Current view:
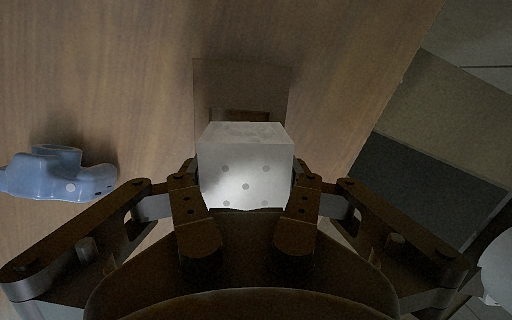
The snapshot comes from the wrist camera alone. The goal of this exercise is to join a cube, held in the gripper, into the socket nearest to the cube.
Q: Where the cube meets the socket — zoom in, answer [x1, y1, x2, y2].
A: [170, 80, 300, 210]
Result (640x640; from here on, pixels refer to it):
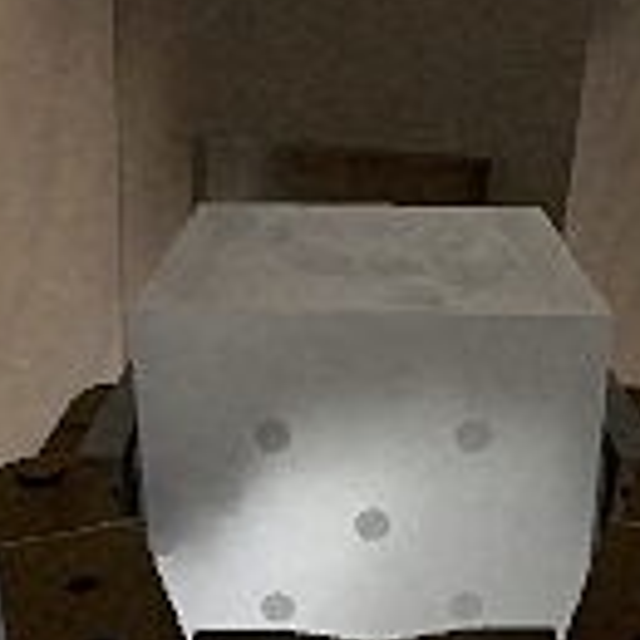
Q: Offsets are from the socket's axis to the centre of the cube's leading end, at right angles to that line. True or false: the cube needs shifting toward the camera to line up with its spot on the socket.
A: True
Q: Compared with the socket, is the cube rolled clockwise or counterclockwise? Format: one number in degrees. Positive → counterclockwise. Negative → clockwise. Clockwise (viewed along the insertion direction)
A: +3
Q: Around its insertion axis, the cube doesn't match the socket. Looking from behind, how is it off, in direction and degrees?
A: Counter-clockwise by 3°
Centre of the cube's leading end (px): (370, 365)
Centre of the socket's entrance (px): (343, 298)
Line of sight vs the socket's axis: 17 degrees
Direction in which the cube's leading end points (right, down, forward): [-0.05, -0.39, 0.92]
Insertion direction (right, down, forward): [-0.06, -0.37, 0.93]
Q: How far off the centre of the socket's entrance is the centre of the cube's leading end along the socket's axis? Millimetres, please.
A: Can't tell exactly from this far: probably 9 to 29 mm. A closer look would help.
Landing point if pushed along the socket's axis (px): (368, 323)
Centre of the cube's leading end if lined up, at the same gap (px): (342, 338)
